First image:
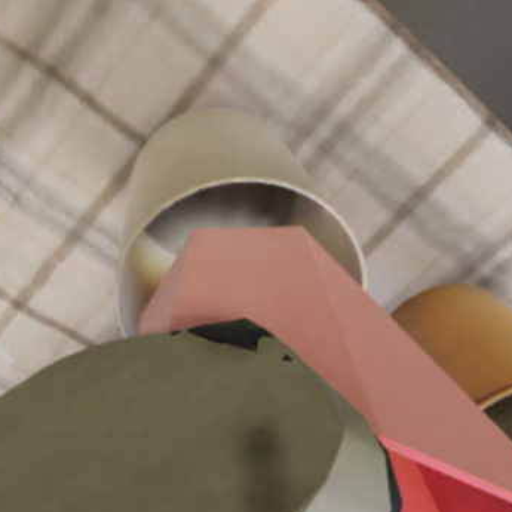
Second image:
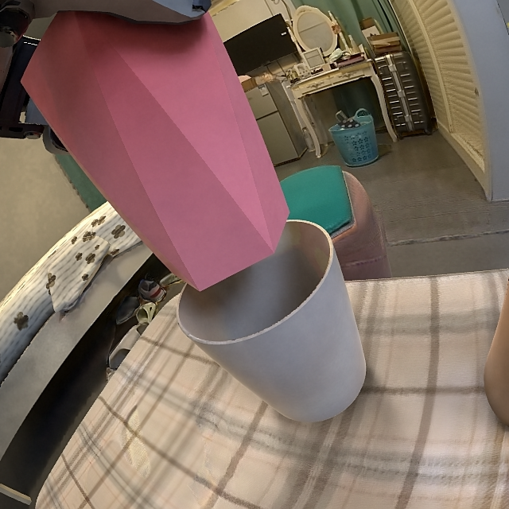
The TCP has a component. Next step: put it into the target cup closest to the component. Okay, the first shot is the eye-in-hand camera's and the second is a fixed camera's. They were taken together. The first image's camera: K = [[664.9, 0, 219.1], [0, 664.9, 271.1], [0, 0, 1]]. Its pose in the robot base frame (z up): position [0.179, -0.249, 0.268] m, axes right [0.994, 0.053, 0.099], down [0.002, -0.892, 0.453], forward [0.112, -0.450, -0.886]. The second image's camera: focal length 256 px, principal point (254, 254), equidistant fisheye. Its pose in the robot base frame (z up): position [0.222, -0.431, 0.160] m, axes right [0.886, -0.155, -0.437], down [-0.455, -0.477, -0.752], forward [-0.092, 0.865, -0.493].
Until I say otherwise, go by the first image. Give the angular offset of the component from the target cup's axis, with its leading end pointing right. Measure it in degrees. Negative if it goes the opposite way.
-1
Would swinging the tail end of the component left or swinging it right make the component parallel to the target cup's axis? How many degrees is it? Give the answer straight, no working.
1° left
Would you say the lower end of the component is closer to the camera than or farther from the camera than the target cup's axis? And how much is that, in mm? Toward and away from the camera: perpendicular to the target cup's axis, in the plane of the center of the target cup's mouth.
3.9 mm closer
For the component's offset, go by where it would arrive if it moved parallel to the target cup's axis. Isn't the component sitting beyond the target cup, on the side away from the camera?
No
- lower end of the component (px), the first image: (245, 311)
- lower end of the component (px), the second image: (229, 243)
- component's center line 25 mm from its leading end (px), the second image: (198, 190)
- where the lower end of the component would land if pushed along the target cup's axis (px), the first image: (238, 287)
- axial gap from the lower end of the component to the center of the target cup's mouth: 13.5 mm
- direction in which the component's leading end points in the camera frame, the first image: [-0.12, -0.43, 0.90]
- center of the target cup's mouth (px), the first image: (241, 298)
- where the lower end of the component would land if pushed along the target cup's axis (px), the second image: (244, 267)
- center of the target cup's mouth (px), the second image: (248, 271)
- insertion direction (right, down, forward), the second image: [0.44, 0.75, 0.49]
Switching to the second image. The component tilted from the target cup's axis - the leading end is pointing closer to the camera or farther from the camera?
closer
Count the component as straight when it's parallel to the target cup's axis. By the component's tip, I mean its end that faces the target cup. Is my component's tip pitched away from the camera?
No.
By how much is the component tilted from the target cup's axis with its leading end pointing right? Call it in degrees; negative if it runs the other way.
-1
